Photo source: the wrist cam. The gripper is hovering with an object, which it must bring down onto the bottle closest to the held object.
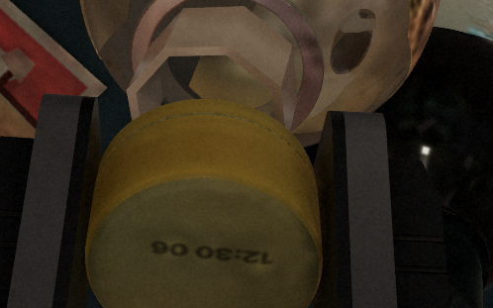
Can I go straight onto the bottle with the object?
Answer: No. Tilt the object's rear end 10 degrees to the left, pivoting on its leading end. Move the object 3.3 mm to the left and 1.1 mm toward the viewer. Then push it straight on.
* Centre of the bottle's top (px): (206, 117)
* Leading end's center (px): (205, 189)
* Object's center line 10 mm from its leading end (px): (203, 235)
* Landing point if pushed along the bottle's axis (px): (225, 130)
